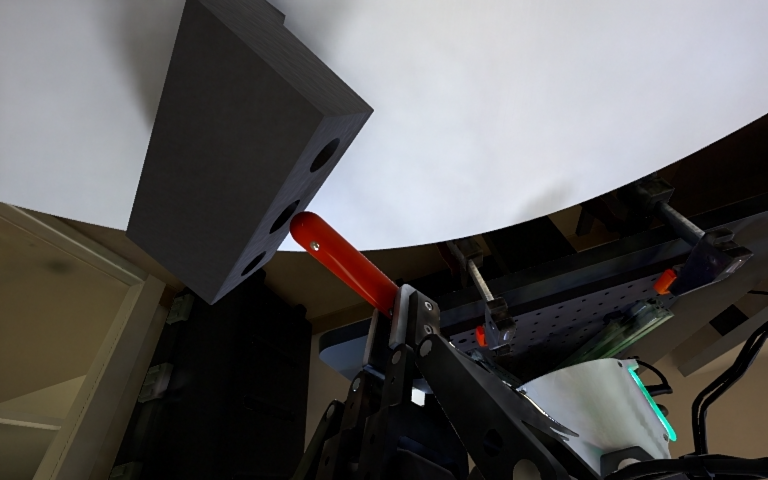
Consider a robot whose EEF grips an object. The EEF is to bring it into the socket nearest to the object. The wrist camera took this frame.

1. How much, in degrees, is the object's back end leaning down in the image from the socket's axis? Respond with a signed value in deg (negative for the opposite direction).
-0.2
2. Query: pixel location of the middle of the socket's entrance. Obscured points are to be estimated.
x=284, y=216
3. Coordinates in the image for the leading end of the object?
x=293, y=216
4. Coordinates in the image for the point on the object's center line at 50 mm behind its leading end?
x=369, y=282
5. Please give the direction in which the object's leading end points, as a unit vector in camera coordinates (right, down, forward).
[-0.75, -0.66, -0.09]
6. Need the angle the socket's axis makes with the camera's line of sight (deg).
77.7°
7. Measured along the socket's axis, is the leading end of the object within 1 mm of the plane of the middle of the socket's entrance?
no
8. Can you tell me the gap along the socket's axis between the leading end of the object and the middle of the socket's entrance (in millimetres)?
2.8 mm
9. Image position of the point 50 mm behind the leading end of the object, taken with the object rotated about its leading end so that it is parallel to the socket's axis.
x=369, y=282
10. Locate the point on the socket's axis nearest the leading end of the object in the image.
x=289, y=220
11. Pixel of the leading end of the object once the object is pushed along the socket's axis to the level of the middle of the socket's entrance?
x=289, y=213
